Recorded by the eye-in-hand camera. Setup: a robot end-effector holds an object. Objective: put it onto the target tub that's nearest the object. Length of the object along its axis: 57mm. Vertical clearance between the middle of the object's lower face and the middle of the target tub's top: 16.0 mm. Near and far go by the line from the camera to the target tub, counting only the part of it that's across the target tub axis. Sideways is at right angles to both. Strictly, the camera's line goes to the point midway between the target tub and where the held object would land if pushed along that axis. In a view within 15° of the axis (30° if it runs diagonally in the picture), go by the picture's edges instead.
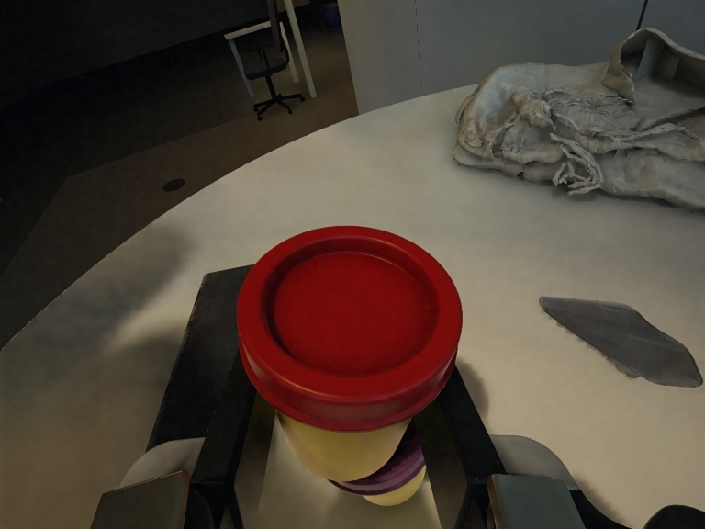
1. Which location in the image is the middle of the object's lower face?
[343, 414]
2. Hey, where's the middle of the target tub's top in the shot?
[365, 407]
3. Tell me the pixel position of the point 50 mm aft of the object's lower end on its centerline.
[349, 314]
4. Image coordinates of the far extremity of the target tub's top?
[340, 356]
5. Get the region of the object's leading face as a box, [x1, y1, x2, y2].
[283, 361, 402, 482]
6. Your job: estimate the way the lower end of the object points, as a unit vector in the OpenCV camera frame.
[-0.04, 0.71, 0.70]
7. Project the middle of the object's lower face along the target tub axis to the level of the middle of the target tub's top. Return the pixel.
[353, 434]
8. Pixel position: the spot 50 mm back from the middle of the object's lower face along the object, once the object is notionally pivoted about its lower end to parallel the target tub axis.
[291, 314]
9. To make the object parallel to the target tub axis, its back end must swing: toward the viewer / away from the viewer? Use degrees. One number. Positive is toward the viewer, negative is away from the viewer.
-7
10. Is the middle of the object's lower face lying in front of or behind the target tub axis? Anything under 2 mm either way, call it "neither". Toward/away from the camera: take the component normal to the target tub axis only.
In front
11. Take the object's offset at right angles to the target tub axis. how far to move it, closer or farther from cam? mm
farther, 6.2 mm
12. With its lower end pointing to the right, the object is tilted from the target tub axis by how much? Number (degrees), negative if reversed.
-12
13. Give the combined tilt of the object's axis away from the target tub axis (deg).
14°
